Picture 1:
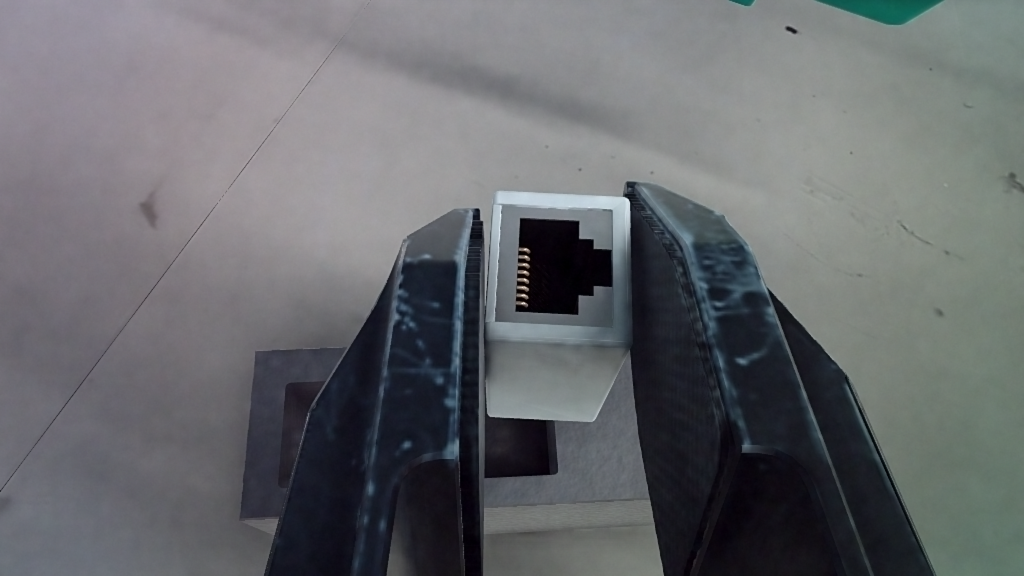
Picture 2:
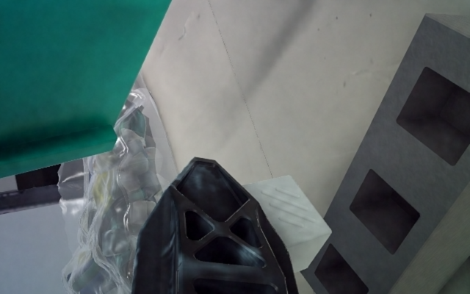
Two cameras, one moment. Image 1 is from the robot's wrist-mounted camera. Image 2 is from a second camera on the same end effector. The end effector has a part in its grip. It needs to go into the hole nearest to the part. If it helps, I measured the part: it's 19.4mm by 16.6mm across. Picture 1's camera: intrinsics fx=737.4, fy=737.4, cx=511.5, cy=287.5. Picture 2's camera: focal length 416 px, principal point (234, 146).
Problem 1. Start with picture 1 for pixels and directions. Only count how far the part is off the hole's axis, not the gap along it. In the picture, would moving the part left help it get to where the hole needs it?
Yes

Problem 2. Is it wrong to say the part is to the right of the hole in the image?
No

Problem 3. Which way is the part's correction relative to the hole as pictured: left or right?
Left

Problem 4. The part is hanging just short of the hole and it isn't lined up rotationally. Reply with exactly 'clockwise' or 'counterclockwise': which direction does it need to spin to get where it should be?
counterclockwise

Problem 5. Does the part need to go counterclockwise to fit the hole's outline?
Yes

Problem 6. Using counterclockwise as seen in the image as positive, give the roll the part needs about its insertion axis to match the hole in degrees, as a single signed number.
6

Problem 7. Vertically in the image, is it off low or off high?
High

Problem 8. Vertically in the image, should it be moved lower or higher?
Lower
